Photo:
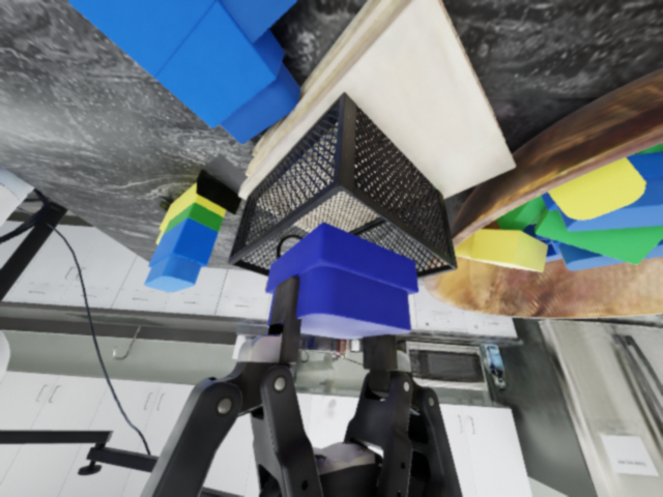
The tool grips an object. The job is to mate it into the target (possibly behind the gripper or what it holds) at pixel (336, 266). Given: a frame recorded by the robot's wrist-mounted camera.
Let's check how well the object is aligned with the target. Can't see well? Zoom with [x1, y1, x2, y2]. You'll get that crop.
[263, 20, 663, 420]
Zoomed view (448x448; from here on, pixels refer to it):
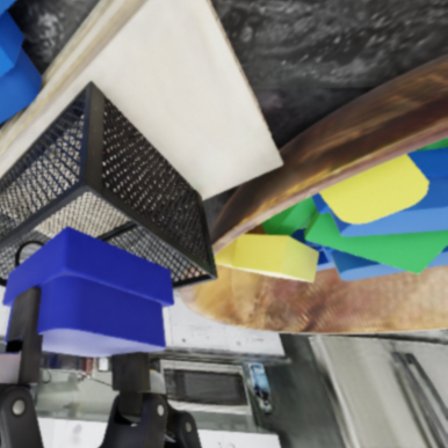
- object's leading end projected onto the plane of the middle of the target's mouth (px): (84, 271)
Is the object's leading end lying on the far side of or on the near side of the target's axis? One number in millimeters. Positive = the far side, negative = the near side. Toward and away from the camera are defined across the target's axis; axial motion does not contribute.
-6.4
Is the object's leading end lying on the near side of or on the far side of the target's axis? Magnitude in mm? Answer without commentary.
near side, 6.4 mm
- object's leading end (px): (84, 272)
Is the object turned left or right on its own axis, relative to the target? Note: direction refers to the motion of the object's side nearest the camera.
left
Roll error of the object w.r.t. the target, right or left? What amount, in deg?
left, 7.7°
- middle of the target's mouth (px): (82, 275)
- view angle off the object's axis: 65.9°
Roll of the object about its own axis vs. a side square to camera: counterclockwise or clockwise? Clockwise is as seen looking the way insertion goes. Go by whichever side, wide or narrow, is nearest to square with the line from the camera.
clockwise
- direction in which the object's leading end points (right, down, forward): [0.05, -0.88, 0.46]
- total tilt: 0.8°
